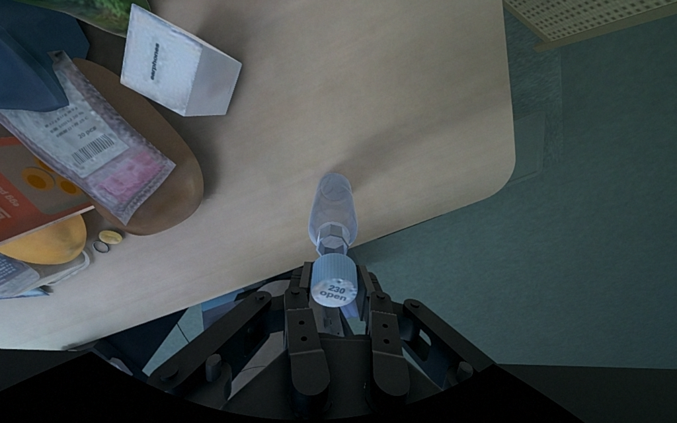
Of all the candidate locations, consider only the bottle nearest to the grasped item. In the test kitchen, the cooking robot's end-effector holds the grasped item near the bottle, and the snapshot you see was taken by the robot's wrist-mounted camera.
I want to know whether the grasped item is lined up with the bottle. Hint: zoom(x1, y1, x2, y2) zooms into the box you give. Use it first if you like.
zoom(280, 200, 380, 300)
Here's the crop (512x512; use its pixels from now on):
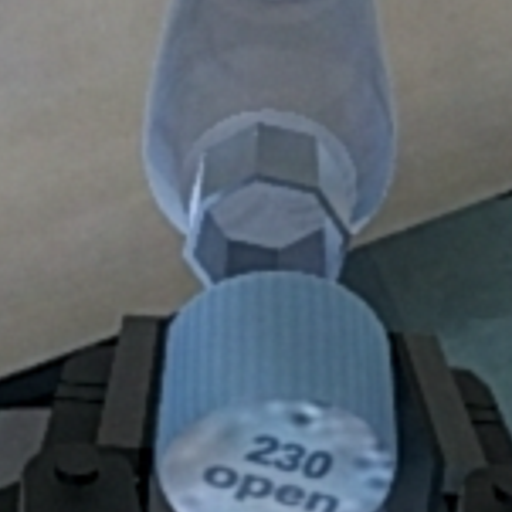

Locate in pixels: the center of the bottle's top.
[267, 246]

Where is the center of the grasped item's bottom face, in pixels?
[275, 352]

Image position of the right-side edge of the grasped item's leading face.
[388, 352]

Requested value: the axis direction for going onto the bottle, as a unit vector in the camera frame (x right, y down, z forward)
[-0.01, -0.41, 0.91]

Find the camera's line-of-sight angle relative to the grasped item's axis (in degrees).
46.6°

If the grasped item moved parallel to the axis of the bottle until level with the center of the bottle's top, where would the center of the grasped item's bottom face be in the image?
[276, 257]

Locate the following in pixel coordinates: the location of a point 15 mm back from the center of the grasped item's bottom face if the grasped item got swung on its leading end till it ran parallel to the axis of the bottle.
[275, 421]

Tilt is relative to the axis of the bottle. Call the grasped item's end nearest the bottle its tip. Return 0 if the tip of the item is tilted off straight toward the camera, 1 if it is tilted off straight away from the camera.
0
